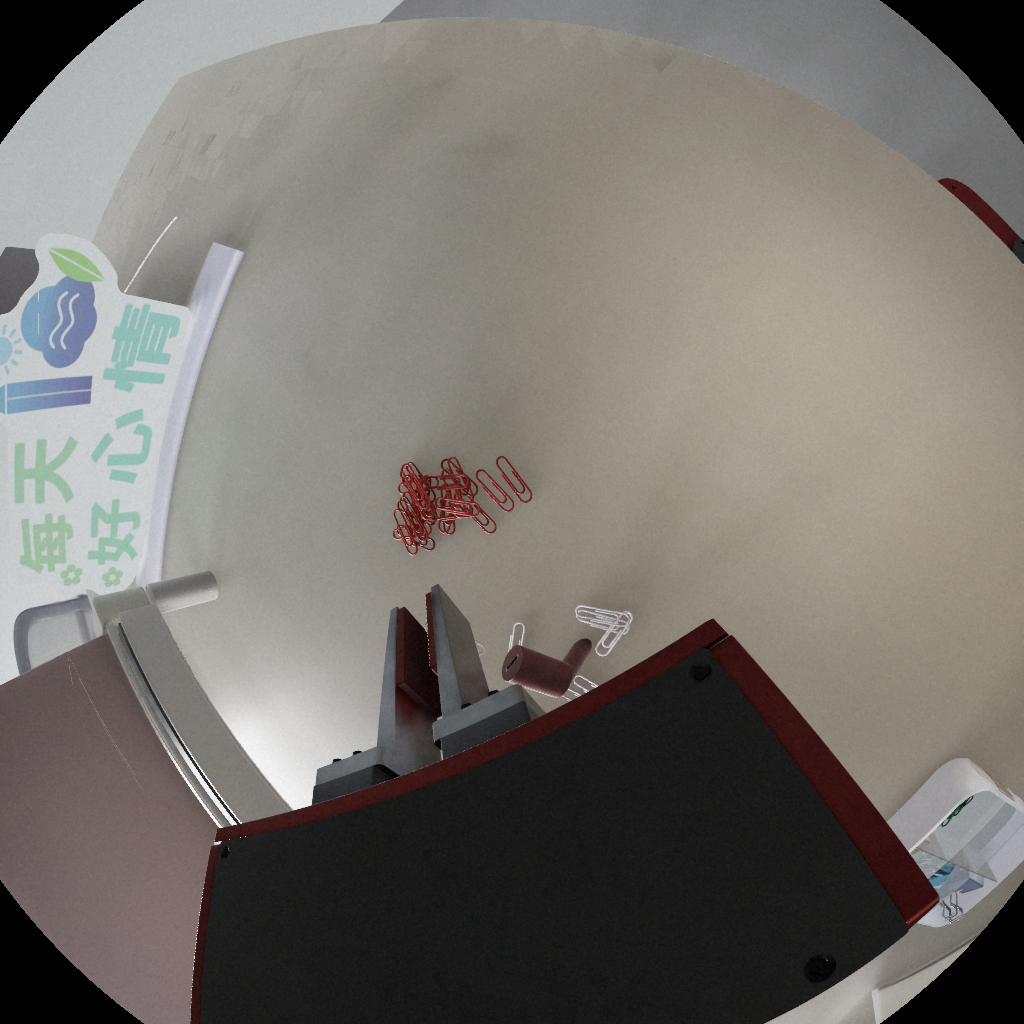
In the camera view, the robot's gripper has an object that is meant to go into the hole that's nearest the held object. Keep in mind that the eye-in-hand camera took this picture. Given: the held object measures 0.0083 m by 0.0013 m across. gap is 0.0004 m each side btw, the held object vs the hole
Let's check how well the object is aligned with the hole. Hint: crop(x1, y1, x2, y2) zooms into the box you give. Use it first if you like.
crop(450, 590, 550, 690)
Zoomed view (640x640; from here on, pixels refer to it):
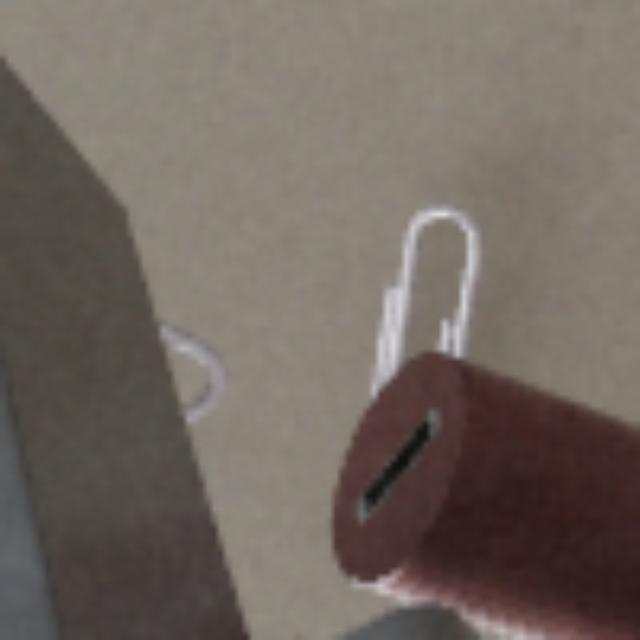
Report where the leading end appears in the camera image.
(217, 403)
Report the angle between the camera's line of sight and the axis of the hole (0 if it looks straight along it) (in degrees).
64.2°
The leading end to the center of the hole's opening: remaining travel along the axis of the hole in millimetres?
14.3 mm
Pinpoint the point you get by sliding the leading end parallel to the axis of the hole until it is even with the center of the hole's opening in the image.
(394, 470)
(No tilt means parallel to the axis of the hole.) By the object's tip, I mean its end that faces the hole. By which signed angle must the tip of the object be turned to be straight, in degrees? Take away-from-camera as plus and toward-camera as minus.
-6.3°
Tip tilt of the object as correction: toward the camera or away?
As correction, the tip should be tilted 6.3° toward the camera.
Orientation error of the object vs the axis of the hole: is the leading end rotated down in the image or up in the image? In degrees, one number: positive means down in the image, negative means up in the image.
+3.4
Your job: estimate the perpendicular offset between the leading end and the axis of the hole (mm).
0.3 mm
